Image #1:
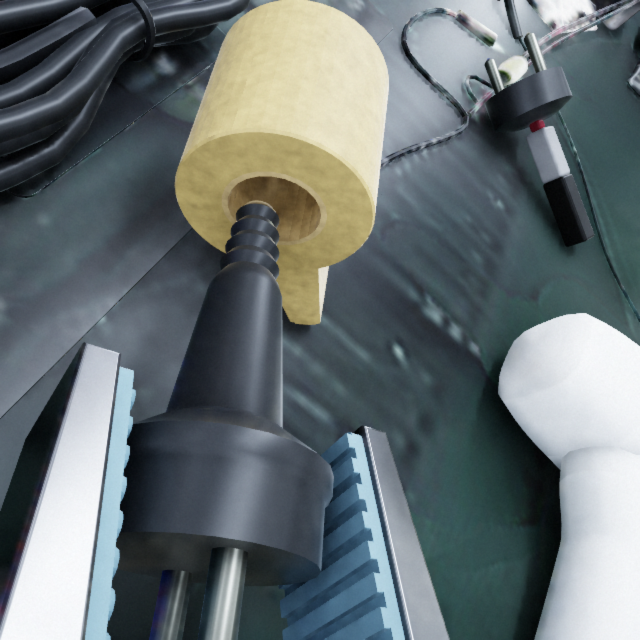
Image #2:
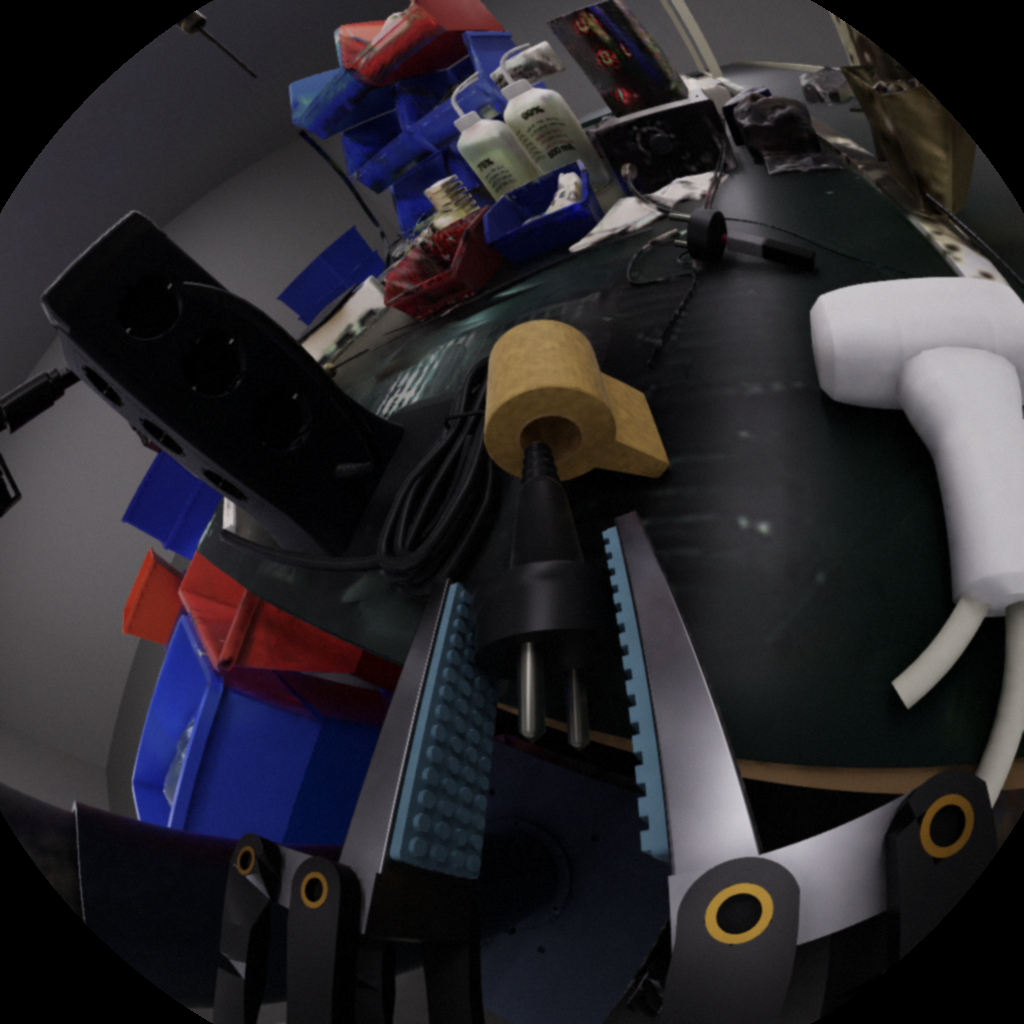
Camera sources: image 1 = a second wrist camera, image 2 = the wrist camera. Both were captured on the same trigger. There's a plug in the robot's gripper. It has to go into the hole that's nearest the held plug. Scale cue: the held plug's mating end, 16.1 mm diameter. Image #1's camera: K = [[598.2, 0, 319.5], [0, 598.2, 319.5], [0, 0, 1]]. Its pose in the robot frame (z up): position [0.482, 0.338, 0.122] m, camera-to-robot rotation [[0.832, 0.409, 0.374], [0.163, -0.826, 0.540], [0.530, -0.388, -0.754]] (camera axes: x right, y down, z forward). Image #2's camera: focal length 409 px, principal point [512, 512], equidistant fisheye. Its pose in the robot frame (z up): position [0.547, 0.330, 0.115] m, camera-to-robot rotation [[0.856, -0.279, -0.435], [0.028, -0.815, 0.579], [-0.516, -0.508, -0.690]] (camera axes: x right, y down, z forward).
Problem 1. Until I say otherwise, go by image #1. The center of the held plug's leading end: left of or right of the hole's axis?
left
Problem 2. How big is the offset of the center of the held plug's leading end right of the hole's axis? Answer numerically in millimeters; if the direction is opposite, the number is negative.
-3
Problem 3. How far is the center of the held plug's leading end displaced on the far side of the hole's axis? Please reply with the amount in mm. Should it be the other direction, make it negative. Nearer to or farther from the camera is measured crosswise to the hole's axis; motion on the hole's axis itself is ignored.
-3
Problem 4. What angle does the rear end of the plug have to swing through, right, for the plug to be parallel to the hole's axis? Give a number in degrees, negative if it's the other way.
-3
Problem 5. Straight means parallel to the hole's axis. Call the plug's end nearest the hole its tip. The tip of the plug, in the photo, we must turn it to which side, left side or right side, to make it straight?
right
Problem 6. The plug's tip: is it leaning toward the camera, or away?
away
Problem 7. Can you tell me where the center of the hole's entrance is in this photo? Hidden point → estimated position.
[274, 211]
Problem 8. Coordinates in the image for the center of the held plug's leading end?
[259, 207]
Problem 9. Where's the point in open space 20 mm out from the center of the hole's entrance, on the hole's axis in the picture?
[255, 292]
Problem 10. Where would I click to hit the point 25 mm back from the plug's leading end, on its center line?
[241, 314]
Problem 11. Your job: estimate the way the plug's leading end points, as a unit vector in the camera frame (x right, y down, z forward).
[0.06, -0.83, 0.55]
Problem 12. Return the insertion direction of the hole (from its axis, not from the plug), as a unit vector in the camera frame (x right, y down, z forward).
[0.13, -0.84, 0.52]
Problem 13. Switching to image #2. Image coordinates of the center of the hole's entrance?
[550, 439]
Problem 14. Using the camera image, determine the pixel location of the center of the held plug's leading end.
[537, 446]
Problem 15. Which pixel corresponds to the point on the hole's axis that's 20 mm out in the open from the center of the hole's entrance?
[555, 490]
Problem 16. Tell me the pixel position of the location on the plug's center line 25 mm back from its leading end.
[542, 510]
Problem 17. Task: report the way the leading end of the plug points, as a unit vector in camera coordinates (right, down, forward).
[-0.01, -0.76, 0.65]
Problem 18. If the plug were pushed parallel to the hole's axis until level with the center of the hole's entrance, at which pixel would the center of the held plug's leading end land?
[536, 440]
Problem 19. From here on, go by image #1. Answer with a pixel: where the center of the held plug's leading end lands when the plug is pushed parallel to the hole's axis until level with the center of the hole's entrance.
[261, 197]
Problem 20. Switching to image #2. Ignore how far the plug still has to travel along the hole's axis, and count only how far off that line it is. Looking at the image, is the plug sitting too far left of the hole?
Yes
